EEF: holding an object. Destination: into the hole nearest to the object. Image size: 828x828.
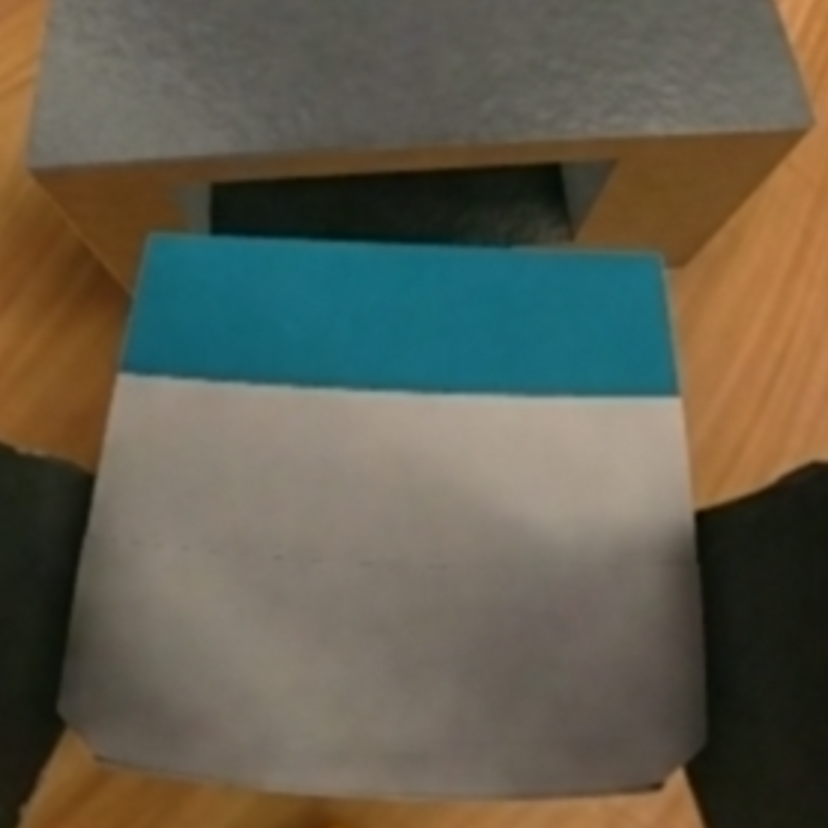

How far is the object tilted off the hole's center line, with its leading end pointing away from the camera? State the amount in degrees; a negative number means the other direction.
12

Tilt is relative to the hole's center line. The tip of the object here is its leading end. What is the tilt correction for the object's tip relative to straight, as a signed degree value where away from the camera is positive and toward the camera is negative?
-12°

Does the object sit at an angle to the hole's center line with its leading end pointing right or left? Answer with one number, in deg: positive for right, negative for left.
6

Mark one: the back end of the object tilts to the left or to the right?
left

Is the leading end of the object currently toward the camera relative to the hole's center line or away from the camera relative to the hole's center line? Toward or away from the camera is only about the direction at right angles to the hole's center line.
toward

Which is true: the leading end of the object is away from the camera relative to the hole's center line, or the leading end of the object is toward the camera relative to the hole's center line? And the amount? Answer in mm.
toward, 13 mm

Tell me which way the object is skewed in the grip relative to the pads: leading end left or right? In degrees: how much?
0 degrees
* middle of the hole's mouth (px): (394, 217)
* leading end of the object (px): (402, 308)
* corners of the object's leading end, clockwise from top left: (148, 233), (662, 253), (605, 364), (194, 347)
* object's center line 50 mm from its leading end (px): (384, 688)
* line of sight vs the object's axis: 61 degrees
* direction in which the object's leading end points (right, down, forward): [0.06, -0.81, 0.59]
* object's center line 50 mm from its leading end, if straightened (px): (429, 683)
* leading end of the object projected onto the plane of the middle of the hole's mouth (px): (392, 181)
